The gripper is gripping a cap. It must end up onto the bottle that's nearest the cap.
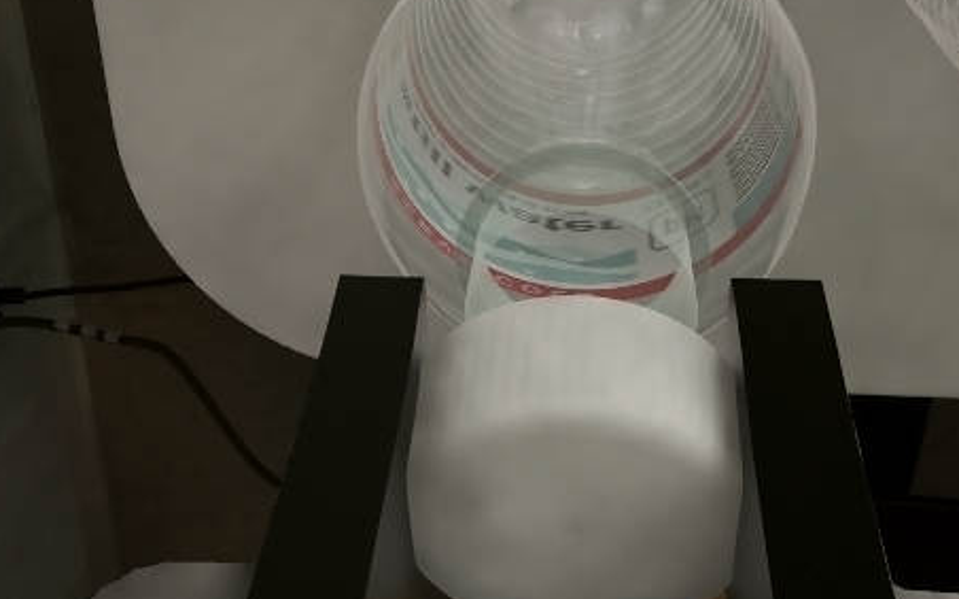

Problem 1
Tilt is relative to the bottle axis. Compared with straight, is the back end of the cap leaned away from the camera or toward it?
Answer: Away from the camera
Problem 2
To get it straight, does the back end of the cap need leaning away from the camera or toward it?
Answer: Toward the camera
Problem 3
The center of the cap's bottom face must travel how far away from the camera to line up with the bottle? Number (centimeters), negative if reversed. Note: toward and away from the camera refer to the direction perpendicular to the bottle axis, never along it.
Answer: 0.52
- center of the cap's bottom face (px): (575, 424)
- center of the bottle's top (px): (581, 264)
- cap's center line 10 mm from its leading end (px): (572, 522)
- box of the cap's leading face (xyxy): [407, 296, 747, 532]
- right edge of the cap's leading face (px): (746, 431)
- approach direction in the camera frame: [0.09, -0.42, 0.90]
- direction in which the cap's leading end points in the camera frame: [0.08, -0.58, 0.81]
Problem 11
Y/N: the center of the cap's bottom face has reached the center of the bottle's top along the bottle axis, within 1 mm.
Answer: no
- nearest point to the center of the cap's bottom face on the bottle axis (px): (575, 475)
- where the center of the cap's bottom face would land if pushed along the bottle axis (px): (581, 223)
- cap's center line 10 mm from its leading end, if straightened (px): (572, 504)
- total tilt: 10.5 degrees
